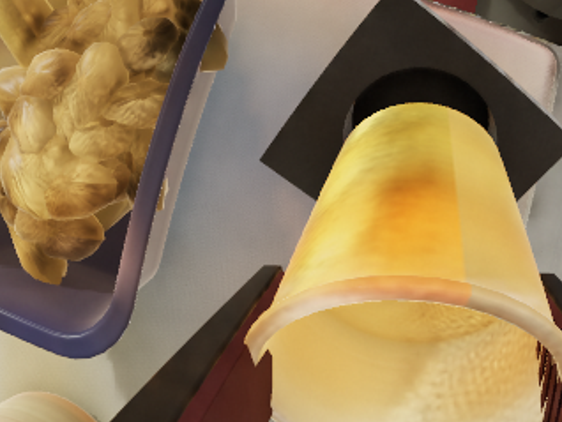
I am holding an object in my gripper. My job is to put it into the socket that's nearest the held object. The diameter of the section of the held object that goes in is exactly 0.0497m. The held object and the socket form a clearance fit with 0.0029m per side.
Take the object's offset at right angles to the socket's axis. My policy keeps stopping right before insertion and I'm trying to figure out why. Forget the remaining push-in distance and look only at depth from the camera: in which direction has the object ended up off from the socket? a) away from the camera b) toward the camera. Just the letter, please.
b

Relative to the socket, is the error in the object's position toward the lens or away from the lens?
Toward the lens

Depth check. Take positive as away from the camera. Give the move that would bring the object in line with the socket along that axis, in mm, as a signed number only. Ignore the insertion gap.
+5.1

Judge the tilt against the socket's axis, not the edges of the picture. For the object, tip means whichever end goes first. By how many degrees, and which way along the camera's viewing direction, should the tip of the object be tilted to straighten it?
12° away from the camera

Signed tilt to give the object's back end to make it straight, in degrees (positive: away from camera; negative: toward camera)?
-12°
